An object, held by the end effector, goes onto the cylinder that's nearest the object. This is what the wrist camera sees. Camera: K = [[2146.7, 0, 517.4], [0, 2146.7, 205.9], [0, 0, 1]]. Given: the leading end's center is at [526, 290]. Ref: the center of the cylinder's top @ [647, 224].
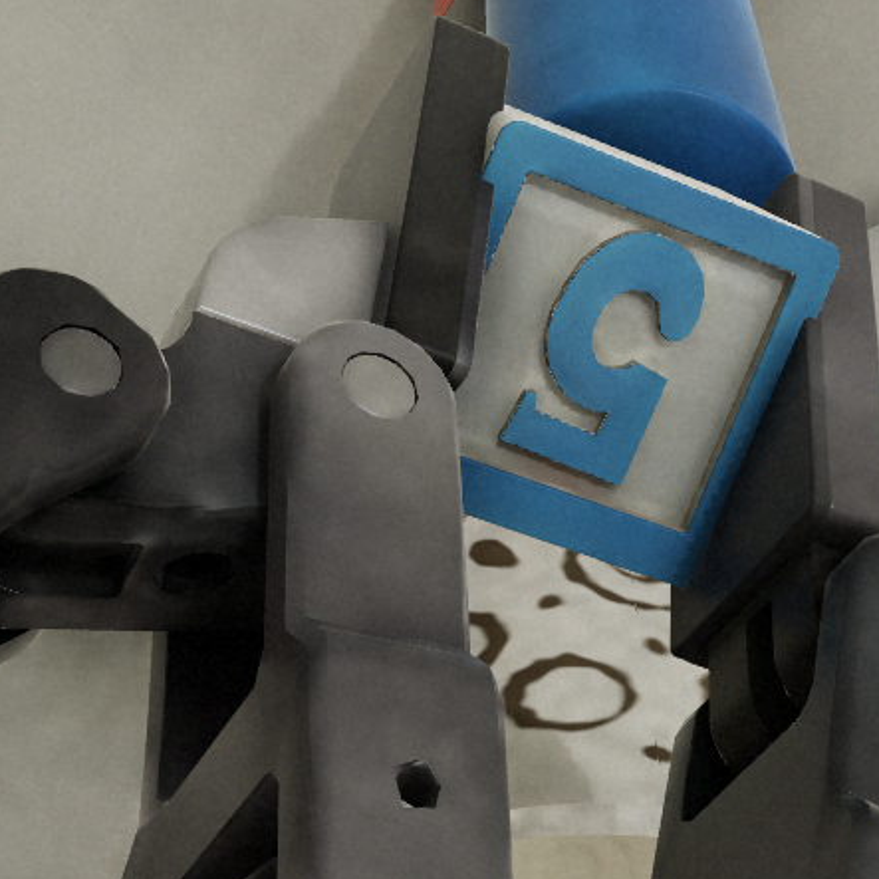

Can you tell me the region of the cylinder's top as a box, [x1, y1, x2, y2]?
[492, 86, 803, 352]
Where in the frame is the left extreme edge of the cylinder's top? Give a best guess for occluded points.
[490, 239]
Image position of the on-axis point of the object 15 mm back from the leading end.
[563, 326]
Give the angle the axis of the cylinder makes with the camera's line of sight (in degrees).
32
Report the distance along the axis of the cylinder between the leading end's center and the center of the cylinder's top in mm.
9 mm
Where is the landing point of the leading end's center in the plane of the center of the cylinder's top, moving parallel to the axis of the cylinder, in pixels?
[523, 239]
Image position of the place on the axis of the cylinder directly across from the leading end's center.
[655, 274]
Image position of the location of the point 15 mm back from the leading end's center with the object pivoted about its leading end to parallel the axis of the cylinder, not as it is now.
[530, 388]
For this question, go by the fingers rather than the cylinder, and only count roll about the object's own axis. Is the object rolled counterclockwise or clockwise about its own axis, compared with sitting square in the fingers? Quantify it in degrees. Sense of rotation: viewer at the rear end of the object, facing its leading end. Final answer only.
1° counterclockwise
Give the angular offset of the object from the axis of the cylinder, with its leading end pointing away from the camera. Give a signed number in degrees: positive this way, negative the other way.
20
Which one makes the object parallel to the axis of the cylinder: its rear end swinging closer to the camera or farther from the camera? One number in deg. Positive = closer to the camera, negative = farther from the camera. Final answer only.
-20
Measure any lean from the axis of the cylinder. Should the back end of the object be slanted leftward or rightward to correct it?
It should be slanted leftward.
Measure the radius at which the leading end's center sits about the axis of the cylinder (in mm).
12
